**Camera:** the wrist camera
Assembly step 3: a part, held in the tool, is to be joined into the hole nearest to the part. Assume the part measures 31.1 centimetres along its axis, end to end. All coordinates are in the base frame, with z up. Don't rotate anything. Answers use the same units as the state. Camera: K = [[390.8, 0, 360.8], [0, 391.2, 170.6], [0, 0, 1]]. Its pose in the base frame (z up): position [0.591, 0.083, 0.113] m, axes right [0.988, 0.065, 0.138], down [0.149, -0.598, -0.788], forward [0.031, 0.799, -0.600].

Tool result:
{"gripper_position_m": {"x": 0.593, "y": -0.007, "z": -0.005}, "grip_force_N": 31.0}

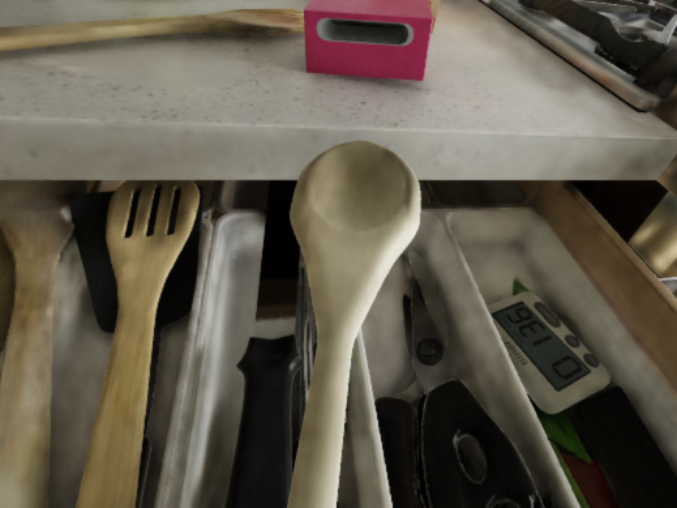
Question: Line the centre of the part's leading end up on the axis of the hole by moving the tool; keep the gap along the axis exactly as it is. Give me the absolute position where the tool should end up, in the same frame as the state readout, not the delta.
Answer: {"x": 0.583, "y": -0.007, "z": 0.026}
